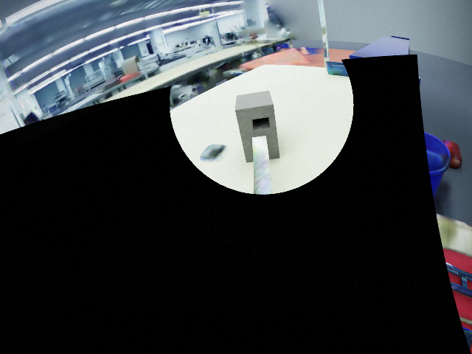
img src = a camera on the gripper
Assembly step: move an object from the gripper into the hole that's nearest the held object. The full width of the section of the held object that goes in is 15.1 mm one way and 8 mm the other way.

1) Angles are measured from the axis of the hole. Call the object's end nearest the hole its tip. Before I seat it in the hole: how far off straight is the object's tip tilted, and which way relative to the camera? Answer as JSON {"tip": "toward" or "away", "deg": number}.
{"tip": "toward", "deg": 6}
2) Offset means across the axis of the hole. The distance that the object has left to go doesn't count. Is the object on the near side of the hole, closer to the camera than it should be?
No
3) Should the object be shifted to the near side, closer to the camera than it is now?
Yes
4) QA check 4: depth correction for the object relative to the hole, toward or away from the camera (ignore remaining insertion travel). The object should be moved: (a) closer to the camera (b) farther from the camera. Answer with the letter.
a
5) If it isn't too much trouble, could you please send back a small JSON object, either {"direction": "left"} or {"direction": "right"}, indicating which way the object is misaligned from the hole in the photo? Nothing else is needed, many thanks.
{"direction": "left"}
